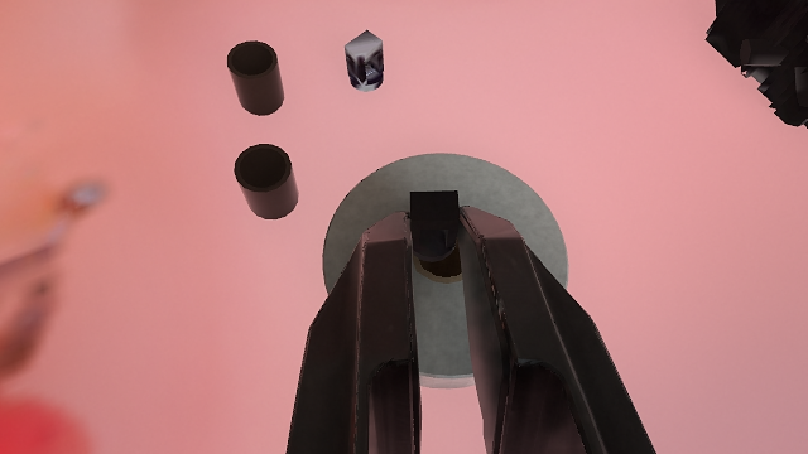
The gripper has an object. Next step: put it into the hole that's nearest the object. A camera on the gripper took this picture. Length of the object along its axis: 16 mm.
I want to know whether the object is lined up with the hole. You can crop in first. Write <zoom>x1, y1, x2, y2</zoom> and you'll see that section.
<zoom>360, 180, 490, 310</zoom>
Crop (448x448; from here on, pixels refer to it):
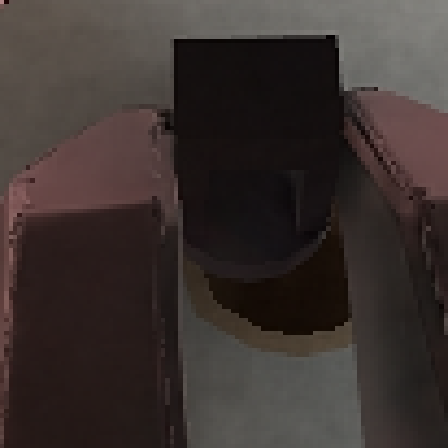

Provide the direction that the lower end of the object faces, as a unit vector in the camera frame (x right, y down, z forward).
[0.01, 0.47, 0.88]

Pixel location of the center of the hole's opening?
[294, 246]

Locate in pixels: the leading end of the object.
[246, 206]

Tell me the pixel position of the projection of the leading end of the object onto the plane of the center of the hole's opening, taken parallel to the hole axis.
[239, 260]

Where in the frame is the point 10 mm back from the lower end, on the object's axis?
[253, 135]

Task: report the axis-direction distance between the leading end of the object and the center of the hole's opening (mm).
9

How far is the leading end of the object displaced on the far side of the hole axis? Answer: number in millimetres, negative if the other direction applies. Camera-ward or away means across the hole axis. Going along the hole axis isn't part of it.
-2

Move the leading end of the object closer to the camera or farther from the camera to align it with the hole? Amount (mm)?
2 mm farther

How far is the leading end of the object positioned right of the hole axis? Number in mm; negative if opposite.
-4

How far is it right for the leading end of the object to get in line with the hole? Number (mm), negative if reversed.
4

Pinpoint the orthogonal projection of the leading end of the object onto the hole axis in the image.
[304, 191]
